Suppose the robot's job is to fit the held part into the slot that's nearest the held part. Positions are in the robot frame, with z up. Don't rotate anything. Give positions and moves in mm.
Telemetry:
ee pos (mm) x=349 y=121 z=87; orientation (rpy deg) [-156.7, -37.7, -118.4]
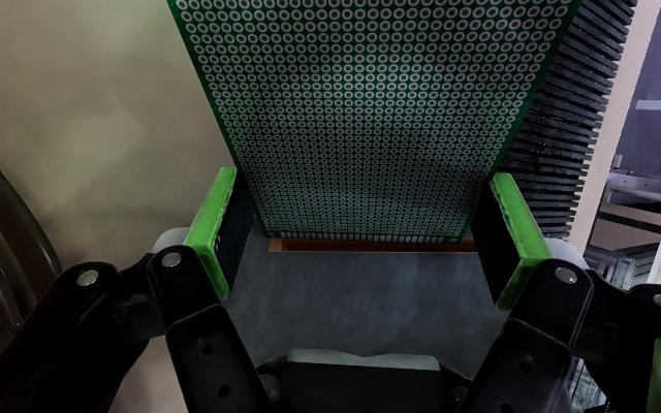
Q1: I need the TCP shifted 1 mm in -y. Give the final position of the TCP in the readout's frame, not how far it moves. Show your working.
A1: Now at x=349 y=121 z=87
Move by x=0 y=-1 z=0
x: 349 + 0 = 349
y: 121 - 1 = 120
z: 87 + 0 = 87
Answer: x=349 y=120 z=87
